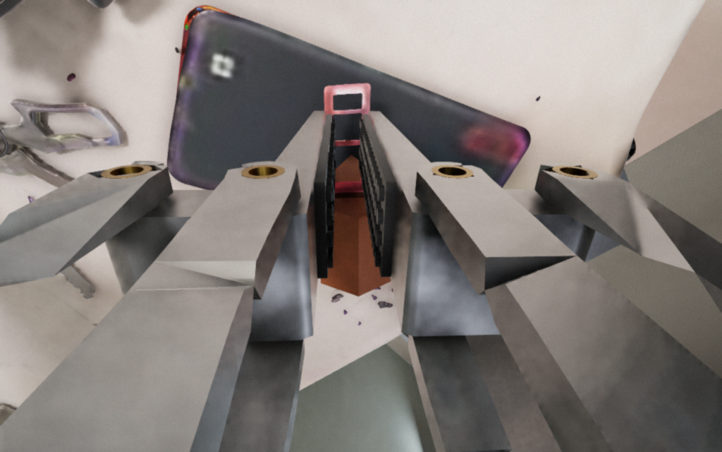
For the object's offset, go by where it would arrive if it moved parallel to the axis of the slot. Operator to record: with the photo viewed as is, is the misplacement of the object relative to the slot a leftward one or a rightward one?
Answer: Leftward
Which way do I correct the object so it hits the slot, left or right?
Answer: right
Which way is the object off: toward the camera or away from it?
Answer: Toward the camera, 2.2 mm.
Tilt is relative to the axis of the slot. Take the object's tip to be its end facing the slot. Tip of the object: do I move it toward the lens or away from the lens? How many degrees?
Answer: Away from the lens, 9°
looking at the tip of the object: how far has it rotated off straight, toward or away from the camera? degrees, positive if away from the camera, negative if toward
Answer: -9°
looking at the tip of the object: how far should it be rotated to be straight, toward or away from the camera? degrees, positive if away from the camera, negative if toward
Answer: +9°
